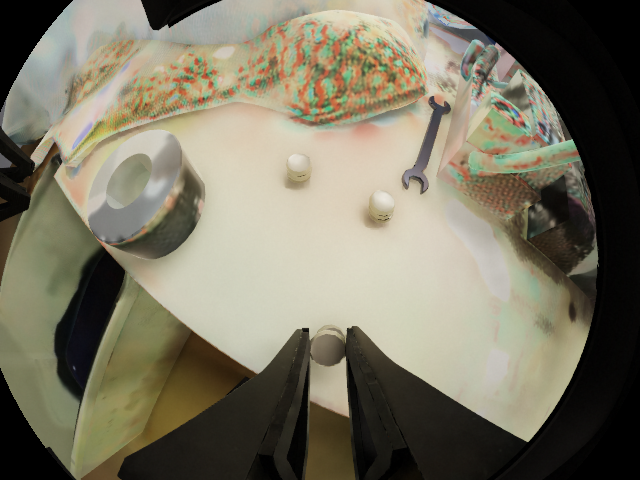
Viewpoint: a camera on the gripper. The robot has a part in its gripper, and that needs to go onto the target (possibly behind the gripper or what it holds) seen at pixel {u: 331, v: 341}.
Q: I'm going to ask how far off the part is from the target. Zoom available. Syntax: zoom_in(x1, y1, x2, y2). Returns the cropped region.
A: zoom_in(270, 320, 370, 420)
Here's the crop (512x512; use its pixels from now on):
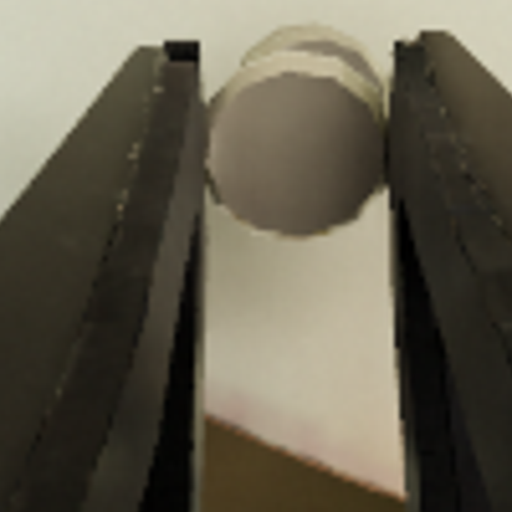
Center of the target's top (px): (316, 107)
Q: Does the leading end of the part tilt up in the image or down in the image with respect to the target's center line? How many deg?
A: Hard to tell from this view: somewhere between 27.0 degrees up and 2.0 degrees down. I'd look again from closer, or from another side.
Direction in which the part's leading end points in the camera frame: [0.02, 0.19, 0.98]
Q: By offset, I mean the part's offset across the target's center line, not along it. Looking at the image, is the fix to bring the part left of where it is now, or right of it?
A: The fix is to bring it right.
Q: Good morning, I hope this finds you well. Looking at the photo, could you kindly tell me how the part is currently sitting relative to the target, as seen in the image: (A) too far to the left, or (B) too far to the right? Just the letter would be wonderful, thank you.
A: A
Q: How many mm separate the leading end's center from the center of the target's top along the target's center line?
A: Can't tell exactly when looking along the axis: probably 14 to 28 mm. A side view would help.
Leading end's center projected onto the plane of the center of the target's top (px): (278, 110)
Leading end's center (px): (295, 141)
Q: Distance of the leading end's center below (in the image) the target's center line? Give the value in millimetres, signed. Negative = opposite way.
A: 0
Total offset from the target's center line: 4 mm
